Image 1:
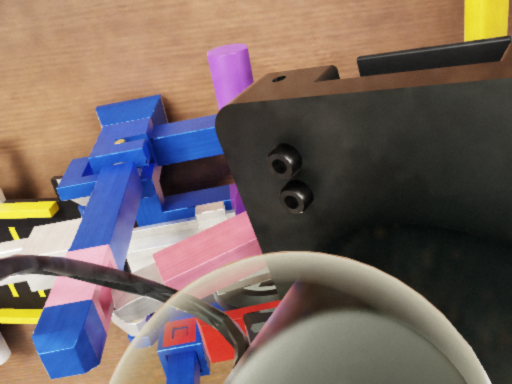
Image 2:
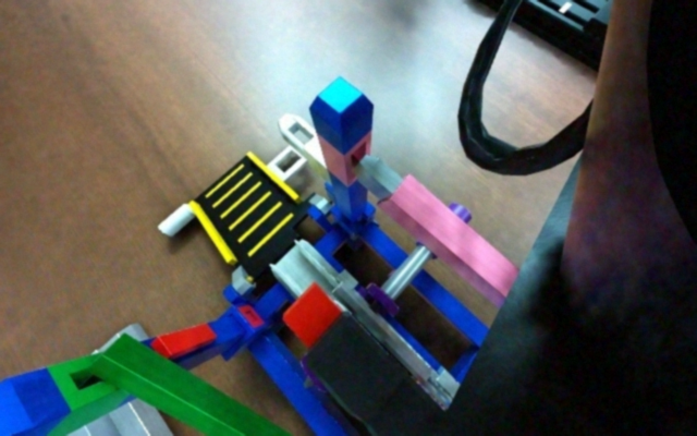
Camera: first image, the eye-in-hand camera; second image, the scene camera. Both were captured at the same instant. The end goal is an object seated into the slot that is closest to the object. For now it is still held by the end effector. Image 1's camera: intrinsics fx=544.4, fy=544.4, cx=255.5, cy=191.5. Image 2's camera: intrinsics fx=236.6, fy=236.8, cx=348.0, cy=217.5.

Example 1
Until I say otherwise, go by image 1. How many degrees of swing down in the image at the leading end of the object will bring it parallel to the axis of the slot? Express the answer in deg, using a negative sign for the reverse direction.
-15
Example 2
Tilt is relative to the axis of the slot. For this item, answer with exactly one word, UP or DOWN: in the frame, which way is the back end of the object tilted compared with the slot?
UP
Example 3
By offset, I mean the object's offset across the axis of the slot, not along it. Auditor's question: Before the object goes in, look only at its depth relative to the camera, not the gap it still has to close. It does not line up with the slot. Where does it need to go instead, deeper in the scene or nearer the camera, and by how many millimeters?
Deeper in the scene, 2.6 mm
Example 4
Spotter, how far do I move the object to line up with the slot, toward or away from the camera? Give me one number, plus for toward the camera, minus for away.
-2.6 mm
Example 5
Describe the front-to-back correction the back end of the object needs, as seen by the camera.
Leaning toward the camera
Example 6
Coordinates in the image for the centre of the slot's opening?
[107, 288]
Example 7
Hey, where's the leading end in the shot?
[115, 305]
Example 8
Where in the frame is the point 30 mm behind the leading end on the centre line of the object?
[222, 254]
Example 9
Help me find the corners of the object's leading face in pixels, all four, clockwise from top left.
[109, 287], [115, 299], [121, 323], [114, 311]
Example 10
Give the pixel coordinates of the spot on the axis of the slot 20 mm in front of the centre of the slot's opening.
[182, 274]
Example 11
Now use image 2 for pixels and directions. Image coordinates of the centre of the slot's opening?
[358, 161]
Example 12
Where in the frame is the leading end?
[358, 162]
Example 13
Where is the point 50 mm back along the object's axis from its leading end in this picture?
[474, 261]
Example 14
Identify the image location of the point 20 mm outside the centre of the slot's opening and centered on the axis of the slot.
[404, 200]
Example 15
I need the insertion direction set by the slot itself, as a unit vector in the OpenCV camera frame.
[-0.71, -0.67, 0.21]
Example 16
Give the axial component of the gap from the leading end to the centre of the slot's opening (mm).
2.2 mm
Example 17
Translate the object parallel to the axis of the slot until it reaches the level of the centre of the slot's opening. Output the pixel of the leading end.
[353, 158]
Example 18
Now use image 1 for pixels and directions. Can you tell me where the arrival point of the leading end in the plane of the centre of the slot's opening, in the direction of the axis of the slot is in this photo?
[107, 306]
